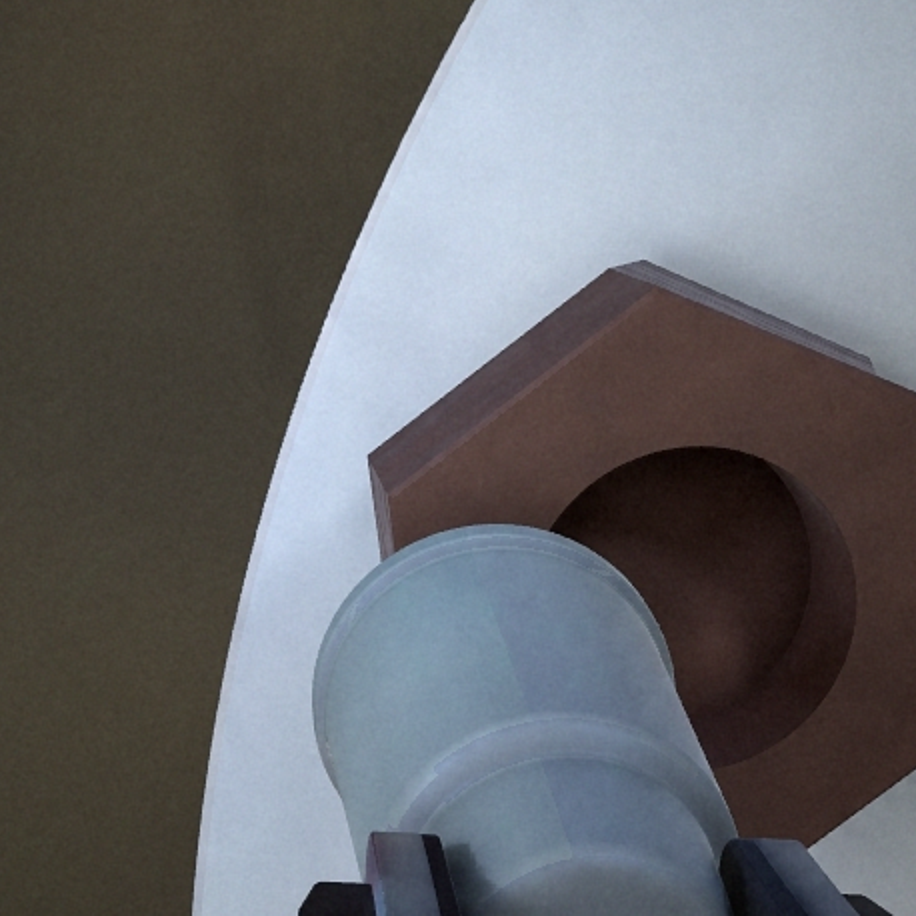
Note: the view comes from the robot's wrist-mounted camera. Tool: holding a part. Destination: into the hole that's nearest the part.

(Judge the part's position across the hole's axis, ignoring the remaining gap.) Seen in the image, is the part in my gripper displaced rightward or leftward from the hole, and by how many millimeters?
Leftward, 33 mm

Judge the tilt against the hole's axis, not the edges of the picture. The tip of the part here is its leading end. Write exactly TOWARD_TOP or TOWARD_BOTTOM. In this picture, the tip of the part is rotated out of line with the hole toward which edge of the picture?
TOWARD_TOP

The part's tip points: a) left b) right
b

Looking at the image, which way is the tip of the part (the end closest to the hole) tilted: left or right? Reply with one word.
right

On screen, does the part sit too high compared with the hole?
No

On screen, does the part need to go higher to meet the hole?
Yes

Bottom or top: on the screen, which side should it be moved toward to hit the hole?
top
